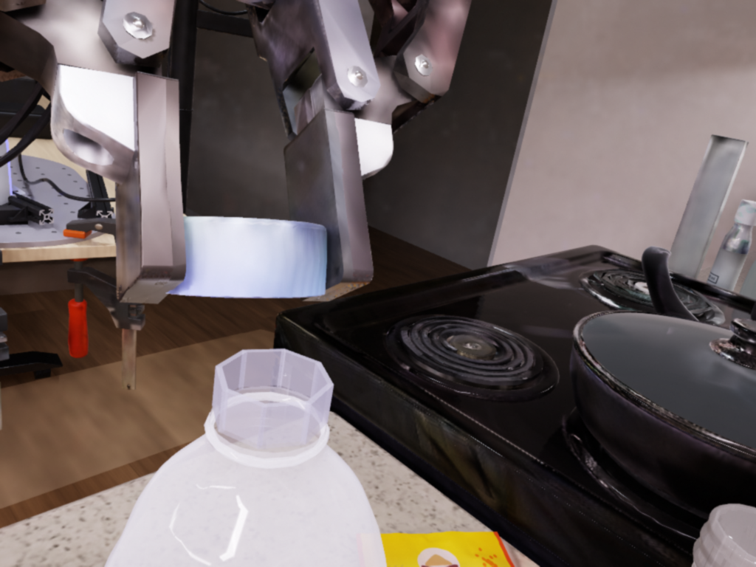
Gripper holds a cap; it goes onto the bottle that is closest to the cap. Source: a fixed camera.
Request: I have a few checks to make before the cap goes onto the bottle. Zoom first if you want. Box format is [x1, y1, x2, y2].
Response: [0, 140, 410, 550]
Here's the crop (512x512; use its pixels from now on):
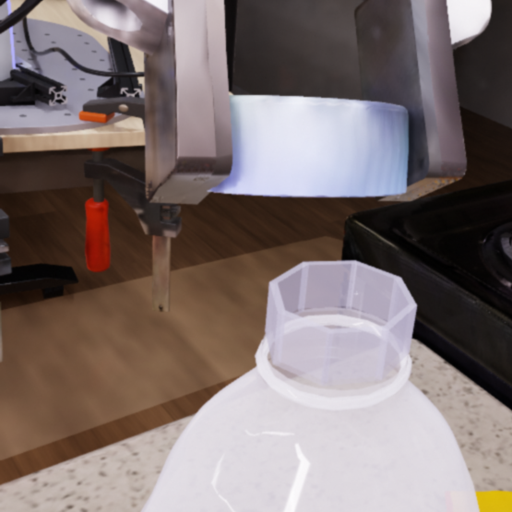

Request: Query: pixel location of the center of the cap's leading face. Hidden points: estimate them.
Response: [302, 190]

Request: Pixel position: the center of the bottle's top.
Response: [343, 293]

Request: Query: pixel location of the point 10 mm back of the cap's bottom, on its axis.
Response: [304, 127]

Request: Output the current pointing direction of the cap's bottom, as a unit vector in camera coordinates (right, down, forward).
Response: [-0.04, 1.00, 0.04]

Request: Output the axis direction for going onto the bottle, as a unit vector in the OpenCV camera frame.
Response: [-0.17, 0.92, 0.34]

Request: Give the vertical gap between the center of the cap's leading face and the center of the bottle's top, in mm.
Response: 24.8

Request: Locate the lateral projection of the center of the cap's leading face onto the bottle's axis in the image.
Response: [358, 171]

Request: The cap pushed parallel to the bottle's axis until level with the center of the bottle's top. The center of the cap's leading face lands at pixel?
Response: [289, 322]

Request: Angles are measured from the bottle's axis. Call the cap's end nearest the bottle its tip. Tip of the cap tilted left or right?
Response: Right

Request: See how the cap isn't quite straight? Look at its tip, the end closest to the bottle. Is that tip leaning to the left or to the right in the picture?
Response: Right

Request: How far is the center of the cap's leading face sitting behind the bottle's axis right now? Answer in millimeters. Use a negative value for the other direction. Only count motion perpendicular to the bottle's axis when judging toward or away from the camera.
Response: -11.4

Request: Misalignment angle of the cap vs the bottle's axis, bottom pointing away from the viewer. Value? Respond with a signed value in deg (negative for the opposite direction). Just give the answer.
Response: -19

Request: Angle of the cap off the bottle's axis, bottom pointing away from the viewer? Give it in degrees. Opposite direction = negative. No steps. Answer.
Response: -19

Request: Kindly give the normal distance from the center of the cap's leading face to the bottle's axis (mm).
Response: 14.5
